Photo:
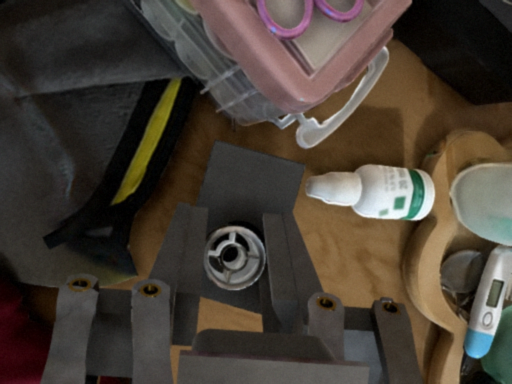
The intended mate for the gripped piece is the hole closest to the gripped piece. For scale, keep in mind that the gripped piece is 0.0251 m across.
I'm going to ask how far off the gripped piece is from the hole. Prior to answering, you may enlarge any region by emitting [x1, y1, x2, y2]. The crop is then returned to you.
[170, 190, 300, 320]
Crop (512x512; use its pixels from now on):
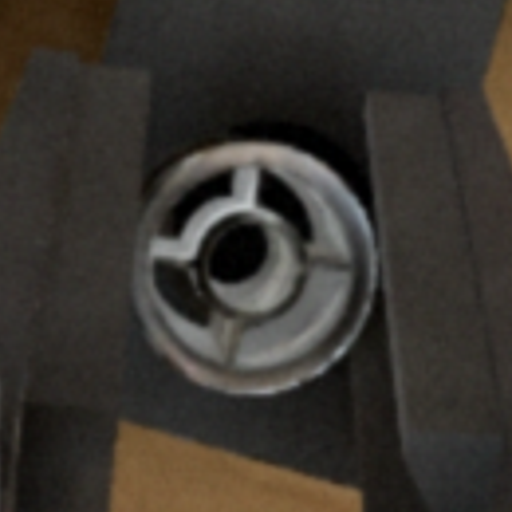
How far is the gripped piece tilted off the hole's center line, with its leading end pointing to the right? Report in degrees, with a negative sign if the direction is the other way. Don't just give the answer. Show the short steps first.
Leading end at [229, 245]
30 mm back along its center line: [249, 265]
If it were straight, that would be at [196, 277]
The difference has a component of 53.1 px to the right
At about 10.09 px/mm, that's 53.1 / 10.09 = 5.3 mm
Its tail end leans asin(5.3 / 30) = 10° that way, so its leading end points to the left
So: -10
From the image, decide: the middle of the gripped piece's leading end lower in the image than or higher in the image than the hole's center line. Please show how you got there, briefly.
Leading end at [229, 245], hole at [269, 231]
Gap along the axis ≈ 4.9 mm
Pushed straight in, it lands at [234, 241]
Its miss has a component of 10.2 px toward the bottom of the picture
Scale that way ≈ 8.6 px/mm
Offset = 10.2 / 8.6 = 1.2 mm
So: lower
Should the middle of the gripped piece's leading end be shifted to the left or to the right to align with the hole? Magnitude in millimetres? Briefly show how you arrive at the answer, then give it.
Leading end at [229, 245], hole at [269, 231]
Gap along the axis ≈ 4.9 mm
Pushed straight in, it lands at [234, 241]
Its miss has a component of 35.1 px to the left
Scale that way ≈ 8.55 px/mm
Offset = 35.1 / 8.55 = 4.1 mm
So: right, 4.1 mm
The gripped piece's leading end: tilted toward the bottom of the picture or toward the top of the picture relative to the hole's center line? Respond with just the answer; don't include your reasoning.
down
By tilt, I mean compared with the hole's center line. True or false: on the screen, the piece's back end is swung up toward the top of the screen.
True
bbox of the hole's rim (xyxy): [159, 120, 380, 342]
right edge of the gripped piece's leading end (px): [339, 245]
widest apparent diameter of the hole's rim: 223 px
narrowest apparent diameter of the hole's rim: 219 px
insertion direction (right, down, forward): [0.06, 0.02, 1.00]
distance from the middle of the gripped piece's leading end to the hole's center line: 4.3 mm
